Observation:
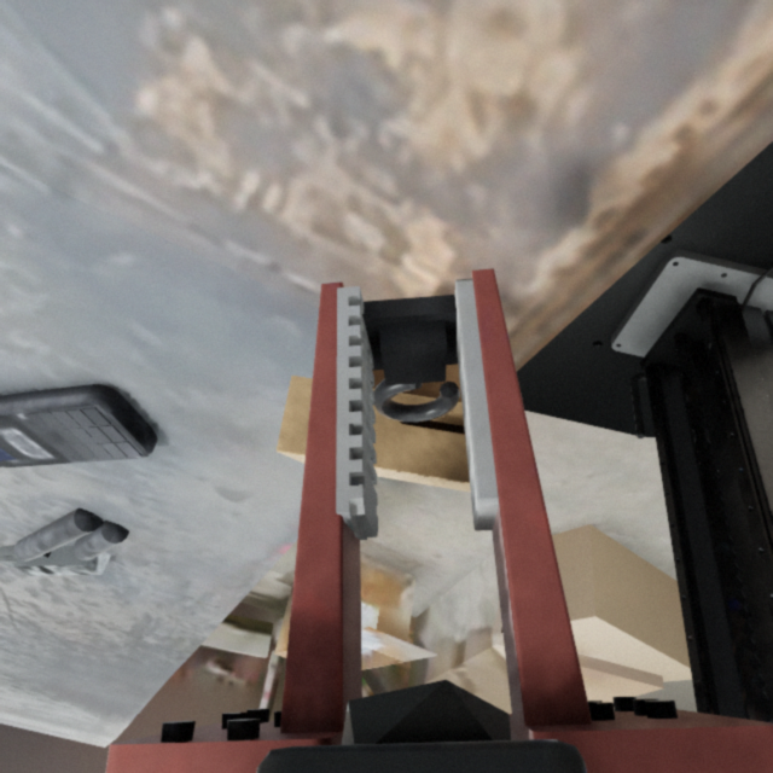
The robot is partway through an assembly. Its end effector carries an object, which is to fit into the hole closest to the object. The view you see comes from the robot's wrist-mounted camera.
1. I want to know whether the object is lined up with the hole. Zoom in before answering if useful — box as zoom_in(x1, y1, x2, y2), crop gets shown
zoom_in(320, 310, 530, 520)
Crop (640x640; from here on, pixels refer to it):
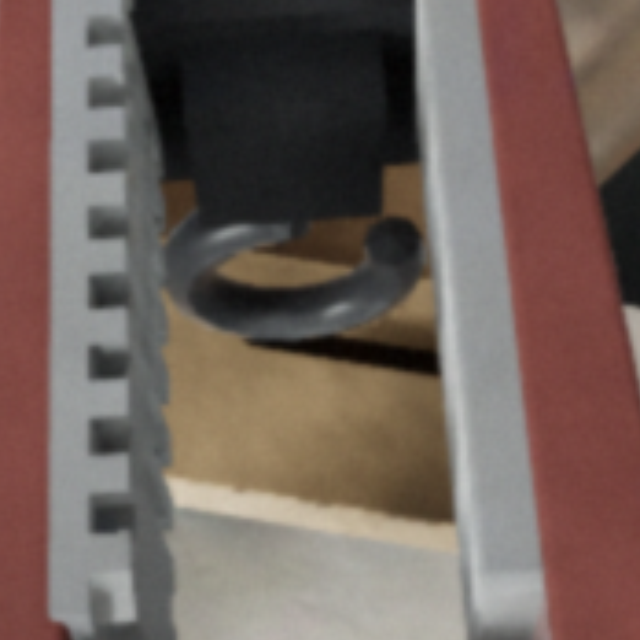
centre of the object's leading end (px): (294, 325)
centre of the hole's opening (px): (355, 332)
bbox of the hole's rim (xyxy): [229, 287, 481, 378]
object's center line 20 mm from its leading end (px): (287, 199)
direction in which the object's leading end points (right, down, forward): [0.07, 0.49, 0.87]
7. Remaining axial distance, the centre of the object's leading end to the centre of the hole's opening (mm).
Can't tell exactly from nearly end-on: about 3 to 19 mm. A look from the side would help.
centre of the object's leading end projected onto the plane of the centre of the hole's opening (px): (294, 335)
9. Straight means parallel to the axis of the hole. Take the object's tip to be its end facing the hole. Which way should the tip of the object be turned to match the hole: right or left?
Left
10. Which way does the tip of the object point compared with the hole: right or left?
Right
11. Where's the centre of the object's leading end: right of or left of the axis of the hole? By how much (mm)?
5.1 mm left
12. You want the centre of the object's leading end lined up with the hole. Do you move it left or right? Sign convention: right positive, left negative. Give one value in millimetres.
5.1
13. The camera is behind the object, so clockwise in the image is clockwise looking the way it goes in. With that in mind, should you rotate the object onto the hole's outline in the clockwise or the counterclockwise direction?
Rotate it in the clockwise direction.
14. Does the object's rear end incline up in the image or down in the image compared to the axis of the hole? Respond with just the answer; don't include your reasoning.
up
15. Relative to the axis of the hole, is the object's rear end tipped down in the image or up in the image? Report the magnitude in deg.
18° up
